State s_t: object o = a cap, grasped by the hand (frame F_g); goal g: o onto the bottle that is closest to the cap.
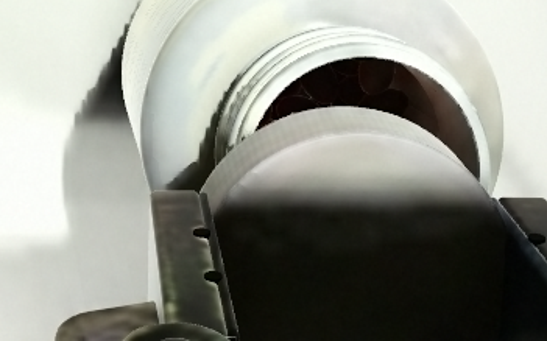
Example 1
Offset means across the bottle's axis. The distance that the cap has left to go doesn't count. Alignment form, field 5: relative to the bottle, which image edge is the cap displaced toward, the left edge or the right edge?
Left edge

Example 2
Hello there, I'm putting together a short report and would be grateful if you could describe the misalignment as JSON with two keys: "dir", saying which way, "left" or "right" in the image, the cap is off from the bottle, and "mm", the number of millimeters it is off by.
{"dir": "left", "mm": 4.2}
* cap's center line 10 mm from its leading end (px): x=353, y=284
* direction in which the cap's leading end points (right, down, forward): [0.01, -0.16, 0.99]
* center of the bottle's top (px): x=363, y=172
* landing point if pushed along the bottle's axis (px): x=330, y=244
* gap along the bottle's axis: 3.9 mm
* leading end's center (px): x=336, y=253

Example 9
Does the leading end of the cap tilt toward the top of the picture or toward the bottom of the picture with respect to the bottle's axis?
up
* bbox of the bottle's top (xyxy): [235, 45, 490, 297]

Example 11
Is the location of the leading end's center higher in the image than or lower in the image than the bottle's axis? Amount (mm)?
9.9 mm lower

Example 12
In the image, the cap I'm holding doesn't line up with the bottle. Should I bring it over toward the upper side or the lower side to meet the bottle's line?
upper
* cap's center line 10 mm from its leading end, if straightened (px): x=354, y=276

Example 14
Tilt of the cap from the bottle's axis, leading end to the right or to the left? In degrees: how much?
1° right
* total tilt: 6°
